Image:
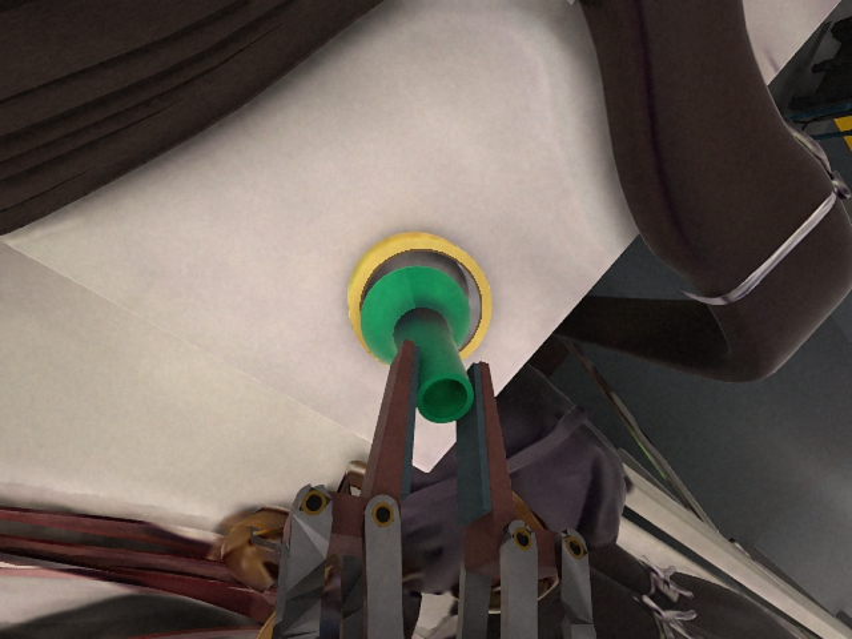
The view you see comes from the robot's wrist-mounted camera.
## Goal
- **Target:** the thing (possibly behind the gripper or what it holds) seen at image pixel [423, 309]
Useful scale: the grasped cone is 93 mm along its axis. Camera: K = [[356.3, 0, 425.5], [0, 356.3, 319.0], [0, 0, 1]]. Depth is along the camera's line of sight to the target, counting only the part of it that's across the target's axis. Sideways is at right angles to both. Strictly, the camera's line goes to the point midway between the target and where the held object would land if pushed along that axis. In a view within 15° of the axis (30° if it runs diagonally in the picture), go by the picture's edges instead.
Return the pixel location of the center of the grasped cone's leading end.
[416, 320]

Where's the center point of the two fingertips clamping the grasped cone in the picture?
[438, 369]

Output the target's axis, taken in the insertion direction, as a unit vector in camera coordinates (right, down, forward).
[-0.17, -0.31, 0.94]

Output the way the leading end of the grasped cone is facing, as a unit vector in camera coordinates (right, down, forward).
[-0.15, -0.34, 0.93]

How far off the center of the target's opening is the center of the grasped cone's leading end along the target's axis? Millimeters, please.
Can't tell exactly from this far: about 0 to 24 mm. A closer look would help.

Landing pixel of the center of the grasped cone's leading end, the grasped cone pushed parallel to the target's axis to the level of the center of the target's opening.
[413, 315]

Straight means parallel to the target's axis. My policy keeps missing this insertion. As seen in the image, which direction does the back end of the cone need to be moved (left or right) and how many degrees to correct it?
Right, 2 degrees

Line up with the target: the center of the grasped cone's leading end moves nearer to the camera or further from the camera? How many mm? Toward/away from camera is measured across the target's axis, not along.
nearer, 1 mm

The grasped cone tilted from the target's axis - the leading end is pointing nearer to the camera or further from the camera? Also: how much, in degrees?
nearer, 2°

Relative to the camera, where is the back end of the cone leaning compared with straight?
Away from the camera
